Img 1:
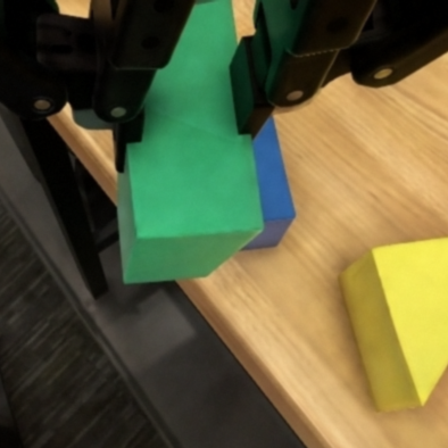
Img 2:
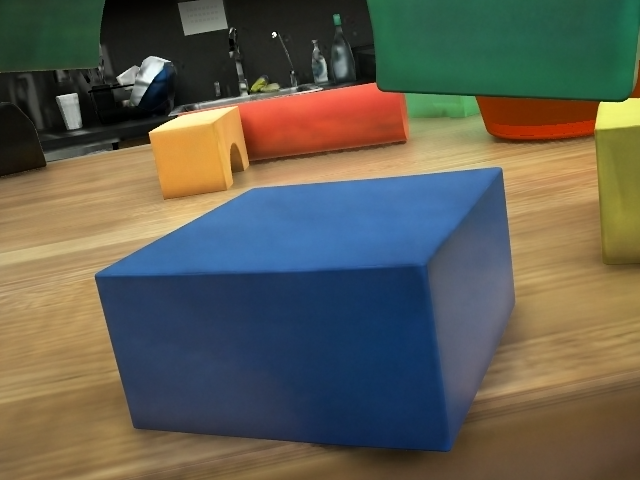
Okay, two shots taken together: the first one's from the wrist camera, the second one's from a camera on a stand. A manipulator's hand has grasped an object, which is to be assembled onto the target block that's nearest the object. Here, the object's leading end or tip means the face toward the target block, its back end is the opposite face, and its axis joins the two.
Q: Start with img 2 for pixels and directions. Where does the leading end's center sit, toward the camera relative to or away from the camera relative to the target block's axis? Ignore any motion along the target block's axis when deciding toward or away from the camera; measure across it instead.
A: toward
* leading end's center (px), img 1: (149, 122)
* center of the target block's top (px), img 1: (209, 163)
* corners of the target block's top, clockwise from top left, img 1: (131, 114), (269, 96), (298, 218), (144, 235)
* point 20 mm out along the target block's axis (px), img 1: (214, 140)
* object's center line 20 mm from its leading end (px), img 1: (153, 99)
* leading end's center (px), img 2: (206, 77)
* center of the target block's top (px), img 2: (316, 215)
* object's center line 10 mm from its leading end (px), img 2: (204, 22)
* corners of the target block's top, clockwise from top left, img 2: (87, 275), (252, 186), (506, 166), (428, 266)
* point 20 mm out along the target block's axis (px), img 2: (301, 131)
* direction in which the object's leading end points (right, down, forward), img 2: [-0.02, 0.97, 0.25]
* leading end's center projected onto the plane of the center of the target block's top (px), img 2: (243, 260)
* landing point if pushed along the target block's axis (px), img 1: (149, 165)

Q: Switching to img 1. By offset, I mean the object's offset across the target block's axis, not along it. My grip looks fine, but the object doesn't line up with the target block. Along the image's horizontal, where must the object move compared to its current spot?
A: To the right of it.
